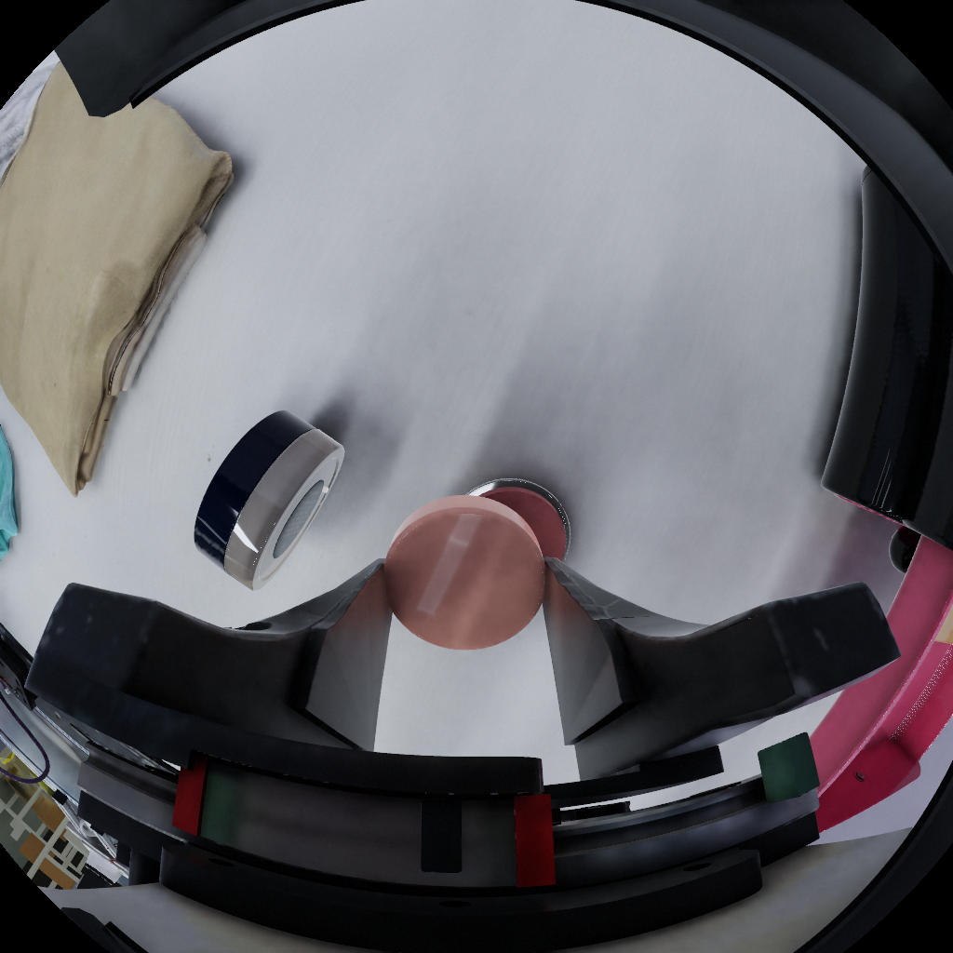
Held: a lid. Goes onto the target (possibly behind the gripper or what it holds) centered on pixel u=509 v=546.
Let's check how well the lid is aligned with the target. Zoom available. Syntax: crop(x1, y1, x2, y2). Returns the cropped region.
crop(310, 380, 610, 680)
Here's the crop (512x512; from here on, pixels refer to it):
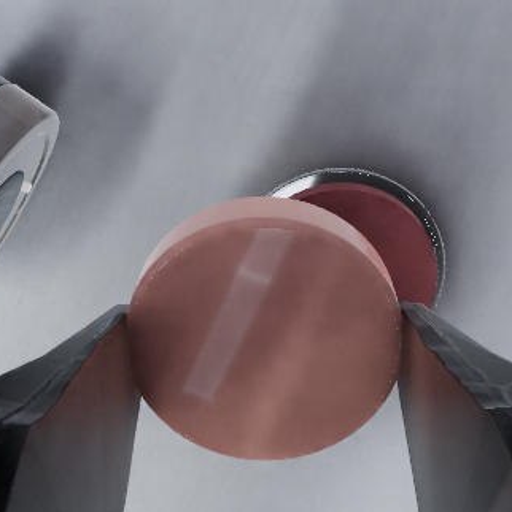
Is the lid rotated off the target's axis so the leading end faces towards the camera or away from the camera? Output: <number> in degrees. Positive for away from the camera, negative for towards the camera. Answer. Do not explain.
0
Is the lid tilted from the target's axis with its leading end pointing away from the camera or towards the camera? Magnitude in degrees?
0°
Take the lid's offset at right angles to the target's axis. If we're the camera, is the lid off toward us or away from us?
toward us
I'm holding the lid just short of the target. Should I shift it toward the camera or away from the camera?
I should shift it away from the camera.
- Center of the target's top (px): [340, 283]
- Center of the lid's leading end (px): [264, 321]
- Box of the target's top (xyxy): [241, 188, 437, 368]
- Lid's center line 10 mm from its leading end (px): [264, 344]
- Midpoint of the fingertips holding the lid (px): [264, 298]
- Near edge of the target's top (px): [335, 188]
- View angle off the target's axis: 25°
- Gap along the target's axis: 24.3 mm
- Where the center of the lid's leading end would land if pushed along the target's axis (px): [267, 275]
